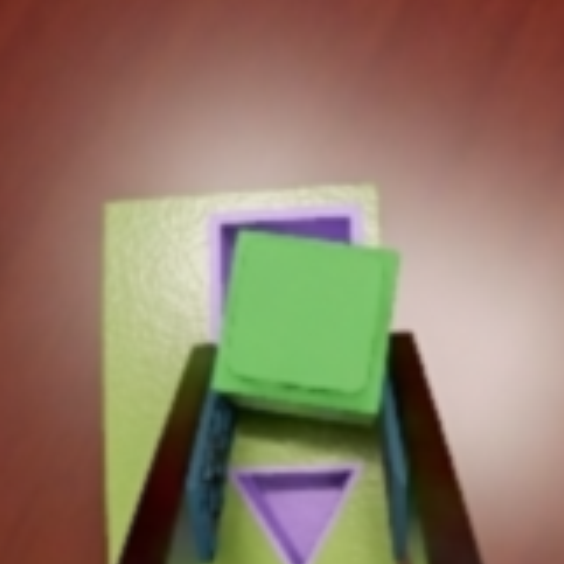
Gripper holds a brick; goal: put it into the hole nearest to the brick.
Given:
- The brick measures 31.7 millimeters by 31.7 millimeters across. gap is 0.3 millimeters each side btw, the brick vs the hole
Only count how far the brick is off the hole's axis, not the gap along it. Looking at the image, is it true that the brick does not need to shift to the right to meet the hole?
Yes
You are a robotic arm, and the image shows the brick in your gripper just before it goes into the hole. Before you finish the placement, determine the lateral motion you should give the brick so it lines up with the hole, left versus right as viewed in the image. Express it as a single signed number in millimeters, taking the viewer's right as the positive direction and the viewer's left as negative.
-6.6 mm
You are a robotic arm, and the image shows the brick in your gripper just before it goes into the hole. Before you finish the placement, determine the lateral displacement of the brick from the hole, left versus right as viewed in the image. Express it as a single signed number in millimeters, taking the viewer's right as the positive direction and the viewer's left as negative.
+6.6 mm
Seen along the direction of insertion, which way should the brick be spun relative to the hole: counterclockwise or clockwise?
It should be spun counterclockwise.
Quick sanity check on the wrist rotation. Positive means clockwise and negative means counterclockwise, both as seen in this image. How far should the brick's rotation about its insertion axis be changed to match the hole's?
-11.1°
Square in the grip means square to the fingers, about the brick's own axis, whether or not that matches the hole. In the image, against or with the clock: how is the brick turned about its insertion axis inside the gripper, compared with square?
with the clock
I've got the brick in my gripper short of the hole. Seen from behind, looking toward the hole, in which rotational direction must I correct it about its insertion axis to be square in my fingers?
Counter-clockwise
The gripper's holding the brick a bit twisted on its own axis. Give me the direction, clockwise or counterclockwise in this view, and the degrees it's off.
Clockwise, 12.0°
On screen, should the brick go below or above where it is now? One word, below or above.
above
